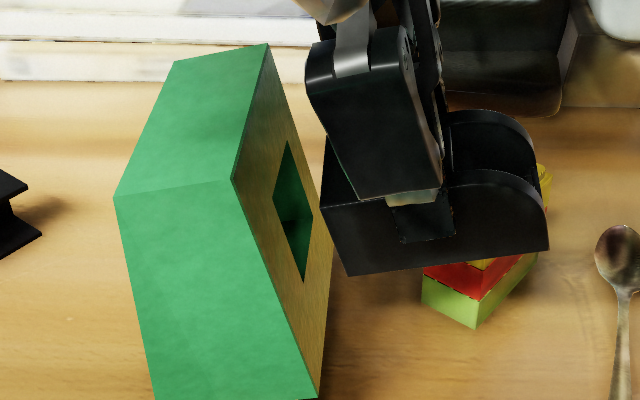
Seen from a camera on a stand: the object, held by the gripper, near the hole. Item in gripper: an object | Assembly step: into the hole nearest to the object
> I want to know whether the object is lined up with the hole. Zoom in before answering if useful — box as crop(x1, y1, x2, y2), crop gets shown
crop(230, 40, 590, 400)
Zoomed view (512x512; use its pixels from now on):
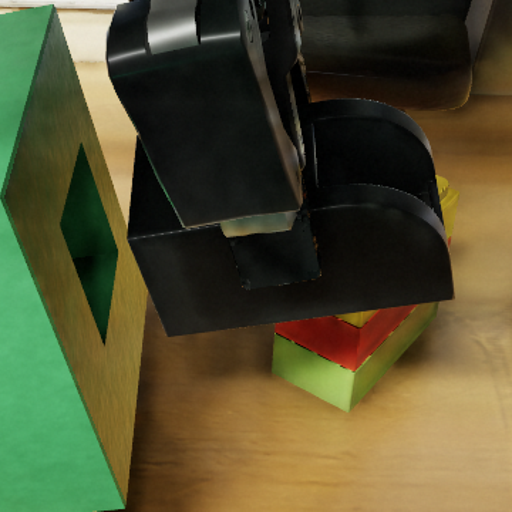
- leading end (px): (150, 233)
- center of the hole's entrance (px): (91, 240)
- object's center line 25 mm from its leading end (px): (234, 221)
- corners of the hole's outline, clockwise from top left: (78, 133), (118, 251), (105, 349), (59, 226)
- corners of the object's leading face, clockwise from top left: (134, 126), (170, 227), (166, 339), (126, 241)
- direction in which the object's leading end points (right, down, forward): [-0.96, 0.13, 0.23]
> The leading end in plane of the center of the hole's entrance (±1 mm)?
no
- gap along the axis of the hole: 1.77 cm
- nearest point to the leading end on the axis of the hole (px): (150, 231)
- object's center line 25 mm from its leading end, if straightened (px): (234, 220)
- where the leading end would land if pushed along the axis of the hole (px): (91, 241)
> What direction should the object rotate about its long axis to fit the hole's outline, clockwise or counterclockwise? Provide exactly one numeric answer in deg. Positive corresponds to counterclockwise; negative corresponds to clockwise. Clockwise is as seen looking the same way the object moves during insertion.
-10.2
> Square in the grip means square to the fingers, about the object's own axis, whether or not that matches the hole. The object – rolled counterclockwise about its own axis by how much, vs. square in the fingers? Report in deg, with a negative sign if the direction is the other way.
8.6
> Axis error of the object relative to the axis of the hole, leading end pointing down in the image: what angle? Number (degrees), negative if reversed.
-0.7
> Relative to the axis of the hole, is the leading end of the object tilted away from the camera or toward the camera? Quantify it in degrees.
away, 0.7°
